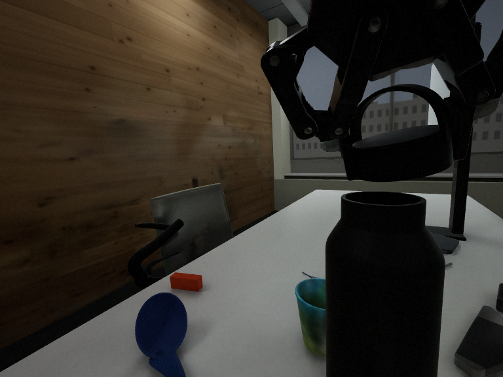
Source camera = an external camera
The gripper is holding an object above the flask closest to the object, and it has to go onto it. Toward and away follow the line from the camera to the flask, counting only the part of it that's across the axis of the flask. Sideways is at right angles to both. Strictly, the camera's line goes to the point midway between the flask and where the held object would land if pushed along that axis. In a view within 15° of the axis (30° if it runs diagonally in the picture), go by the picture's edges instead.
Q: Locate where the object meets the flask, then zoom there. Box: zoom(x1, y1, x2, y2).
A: zoom(313, 40, 503, 230)
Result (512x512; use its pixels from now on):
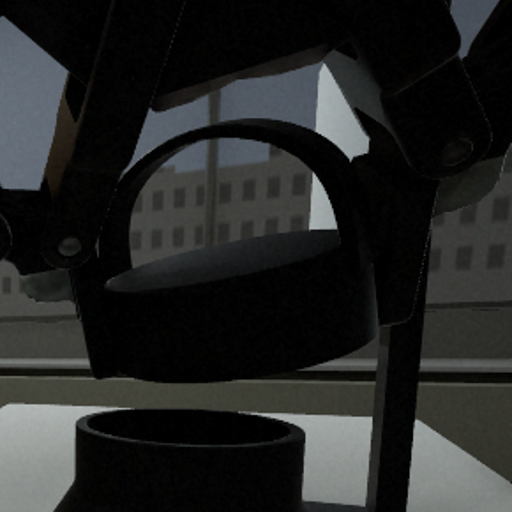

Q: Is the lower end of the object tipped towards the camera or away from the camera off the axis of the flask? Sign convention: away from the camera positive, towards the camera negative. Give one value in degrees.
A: 11.2

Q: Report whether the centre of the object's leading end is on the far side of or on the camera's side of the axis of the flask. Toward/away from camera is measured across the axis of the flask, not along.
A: far side

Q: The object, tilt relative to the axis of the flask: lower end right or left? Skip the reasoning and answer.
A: right

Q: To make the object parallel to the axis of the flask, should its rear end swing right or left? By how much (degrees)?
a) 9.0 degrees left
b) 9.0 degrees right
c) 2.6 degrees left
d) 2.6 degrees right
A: b

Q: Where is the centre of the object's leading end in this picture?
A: (232, 346)

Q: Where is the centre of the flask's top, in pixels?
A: (181, 424)

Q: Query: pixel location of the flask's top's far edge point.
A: (185, 407)

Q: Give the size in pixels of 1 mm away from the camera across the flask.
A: 0.7

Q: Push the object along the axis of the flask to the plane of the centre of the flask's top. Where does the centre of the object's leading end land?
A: (229, 414)
